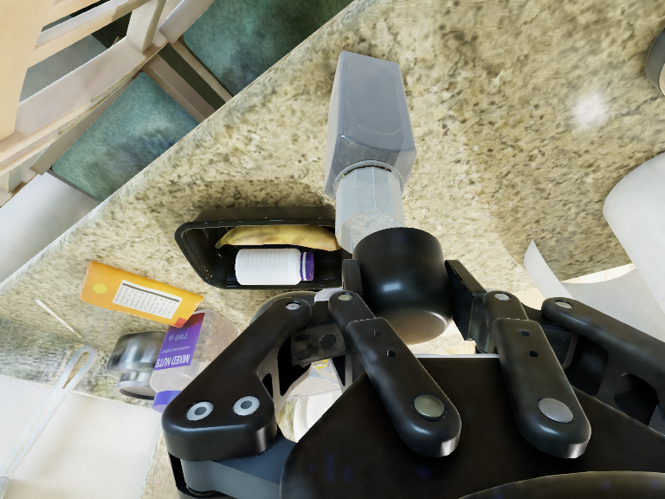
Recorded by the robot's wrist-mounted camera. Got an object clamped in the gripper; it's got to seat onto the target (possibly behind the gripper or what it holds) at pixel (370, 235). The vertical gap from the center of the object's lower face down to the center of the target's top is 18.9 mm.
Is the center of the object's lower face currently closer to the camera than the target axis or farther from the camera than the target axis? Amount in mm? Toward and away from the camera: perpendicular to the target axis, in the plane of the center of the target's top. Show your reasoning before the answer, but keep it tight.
Leading end at [396, 256], target at [370, 235]
Gap along the axis ≈ 18.9 mm
Pushed straight on, it lands at [393, 229]
Its miss has a component of 4.7 px closer to the camera
Scale that way ≈ 1.14 px/mm
Offset = 4.7 / 1.14 = 4.1 mm
=> Closer, 4.1 mm

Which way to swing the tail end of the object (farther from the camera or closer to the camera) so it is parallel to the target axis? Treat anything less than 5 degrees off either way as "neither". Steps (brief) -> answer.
If it were straight, the object would be seen about 54° from end-on
It's seen about 54° from end-on
Its tail end leans 54 - 54 = 0°
=> neither

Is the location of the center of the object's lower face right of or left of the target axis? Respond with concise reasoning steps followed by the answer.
Leading end at [396, 256], target at [370, 235]
Gap along the axis ≈ 18.9 mm
Pushed straight on, it lands at [393, 229]
Its miss has a component of 23.3 px right
Scale that way ≈ 1.79 px/mm
Offset = 23.3 / 1.79 = 13.0 mm
=> Right
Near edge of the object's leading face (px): [395, 227]
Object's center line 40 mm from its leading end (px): [403, 327]
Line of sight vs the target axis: 50 degrees
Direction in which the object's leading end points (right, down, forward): [0.04, -0.79, 0.61]
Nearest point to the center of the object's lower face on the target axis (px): [372, 262]
